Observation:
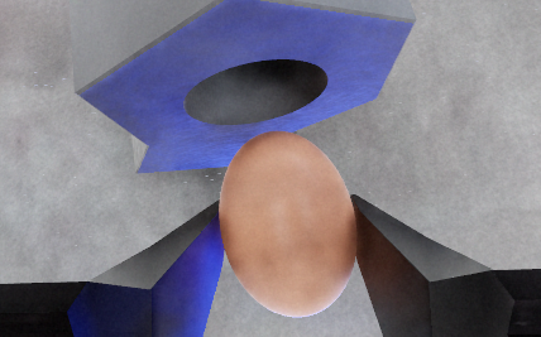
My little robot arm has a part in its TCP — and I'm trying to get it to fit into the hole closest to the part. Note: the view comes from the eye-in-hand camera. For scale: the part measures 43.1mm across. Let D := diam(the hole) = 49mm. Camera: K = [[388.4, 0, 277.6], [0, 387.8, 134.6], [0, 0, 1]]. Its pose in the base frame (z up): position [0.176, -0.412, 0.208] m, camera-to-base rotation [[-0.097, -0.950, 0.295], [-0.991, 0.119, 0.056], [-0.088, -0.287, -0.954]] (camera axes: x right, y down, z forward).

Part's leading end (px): [267, 132]
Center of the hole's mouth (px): [257, 97]
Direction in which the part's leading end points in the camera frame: [-0.21, -0.96, -0.19]
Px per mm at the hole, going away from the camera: 1.2
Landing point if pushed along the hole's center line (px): [257, 87]
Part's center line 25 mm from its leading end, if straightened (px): [284, 212]
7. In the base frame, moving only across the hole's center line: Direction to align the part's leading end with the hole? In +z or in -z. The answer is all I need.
-z
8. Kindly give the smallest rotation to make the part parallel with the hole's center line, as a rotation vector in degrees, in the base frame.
[-3, 28, 1]
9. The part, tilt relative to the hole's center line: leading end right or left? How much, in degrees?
1 degree left
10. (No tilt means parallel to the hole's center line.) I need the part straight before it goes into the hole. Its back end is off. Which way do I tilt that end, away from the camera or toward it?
Toward the camera.
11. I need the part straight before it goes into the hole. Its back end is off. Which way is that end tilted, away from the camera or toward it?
Away from the camera.
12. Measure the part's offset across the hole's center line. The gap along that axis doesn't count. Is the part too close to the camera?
Yes.
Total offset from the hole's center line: 7 mm
